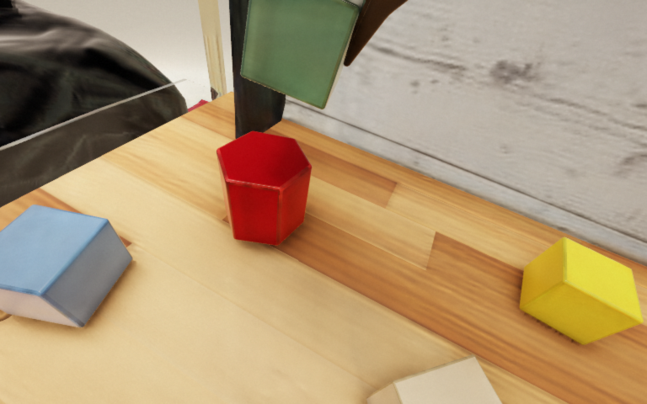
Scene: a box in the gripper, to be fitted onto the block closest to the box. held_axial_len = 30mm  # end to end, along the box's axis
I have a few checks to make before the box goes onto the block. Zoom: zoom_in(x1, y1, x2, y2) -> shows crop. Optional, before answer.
zoom_in(130, 0, 470, 340)
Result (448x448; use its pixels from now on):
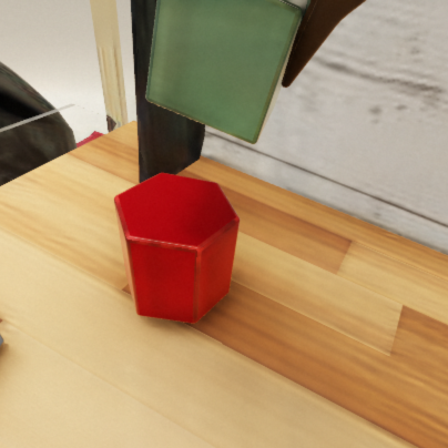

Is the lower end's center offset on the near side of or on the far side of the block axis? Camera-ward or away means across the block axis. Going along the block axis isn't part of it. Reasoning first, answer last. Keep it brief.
Lower end at [215, 106], block at [177, 206]
Gap along the axis ≈ 33.7 mm
Pushed straight on, it lands at [209, 204]
Its miss has a component of 3.6 px to the far side
Scale that way ≈ 1.85 px/mm
Offset = 3.6 / 1.85 = 1.9 mm
Final answer: far side

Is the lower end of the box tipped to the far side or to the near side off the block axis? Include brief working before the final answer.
Lower end at [215, 106]
20 mm back along its center line: [236, 25]
If it were straight, that would be at [221, 22]
The difference has a component of 0.7 px to the far side
At about 1.23 px/mm, that's 0.7 / 1.23 = 0.6 mm
Its tail end leans asin(0.6 / 20) = 2° that way, so its lower end points to the near side
Final answer: near side

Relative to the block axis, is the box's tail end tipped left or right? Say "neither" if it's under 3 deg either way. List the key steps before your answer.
Lower end at [215, 106]
20 mm back along its center line: [236, 25]
If it were straight, that would be at [221, 22]
The difference has a component of 14.9 px right
At about 4.25 px/mm, that's 14.9 / 4.25 = 3.5 mm
Its tail end leans asin(3.5 / 20) = 10° that way, so its lower end points left
Final answer: right

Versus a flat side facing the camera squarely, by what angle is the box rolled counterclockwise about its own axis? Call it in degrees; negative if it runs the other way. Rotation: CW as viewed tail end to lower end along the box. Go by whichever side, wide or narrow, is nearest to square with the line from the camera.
-11
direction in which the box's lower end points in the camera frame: [-0.31, 0.68, 0.66]
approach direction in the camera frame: [-0.15, 0.68, 0.72]
